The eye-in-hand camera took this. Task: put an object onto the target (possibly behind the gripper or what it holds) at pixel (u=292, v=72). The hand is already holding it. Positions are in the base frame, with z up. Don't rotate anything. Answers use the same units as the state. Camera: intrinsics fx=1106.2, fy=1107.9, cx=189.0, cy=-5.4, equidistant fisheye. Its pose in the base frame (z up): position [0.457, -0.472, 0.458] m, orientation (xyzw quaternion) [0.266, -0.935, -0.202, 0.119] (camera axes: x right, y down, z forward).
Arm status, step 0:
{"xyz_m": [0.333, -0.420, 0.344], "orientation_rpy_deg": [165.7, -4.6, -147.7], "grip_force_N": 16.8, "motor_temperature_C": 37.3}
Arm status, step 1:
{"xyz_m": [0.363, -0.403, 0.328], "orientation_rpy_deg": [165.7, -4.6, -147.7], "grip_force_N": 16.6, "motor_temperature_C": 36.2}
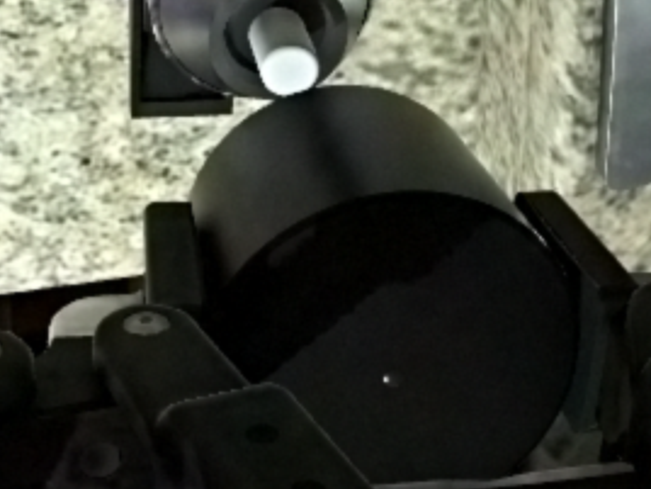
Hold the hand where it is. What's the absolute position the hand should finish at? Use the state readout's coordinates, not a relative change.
[0.363, -0.403, 0.328]
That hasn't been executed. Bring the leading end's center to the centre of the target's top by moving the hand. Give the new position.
[0.364, -0.407, 0.283]
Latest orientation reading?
[165.7, -4.6, -147.7]
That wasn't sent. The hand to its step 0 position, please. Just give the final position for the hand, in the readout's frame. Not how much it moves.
[0.333, -0.420, 0.344]
